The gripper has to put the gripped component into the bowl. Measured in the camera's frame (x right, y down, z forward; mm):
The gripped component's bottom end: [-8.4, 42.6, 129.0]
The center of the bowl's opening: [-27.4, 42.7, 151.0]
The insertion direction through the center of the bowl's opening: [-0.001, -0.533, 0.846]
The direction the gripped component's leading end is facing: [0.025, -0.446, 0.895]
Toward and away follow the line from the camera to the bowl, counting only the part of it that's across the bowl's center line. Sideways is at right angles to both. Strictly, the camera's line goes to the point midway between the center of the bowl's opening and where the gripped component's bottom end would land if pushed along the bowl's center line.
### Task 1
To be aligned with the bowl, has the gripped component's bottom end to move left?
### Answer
Yes
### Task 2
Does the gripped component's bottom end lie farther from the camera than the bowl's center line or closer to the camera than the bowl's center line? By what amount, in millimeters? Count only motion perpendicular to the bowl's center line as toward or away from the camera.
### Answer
Closer, 14.7 mm
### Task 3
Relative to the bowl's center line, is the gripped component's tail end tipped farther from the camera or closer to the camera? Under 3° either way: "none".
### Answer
Closer
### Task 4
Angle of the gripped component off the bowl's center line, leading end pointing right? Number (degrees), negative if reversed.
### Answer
2
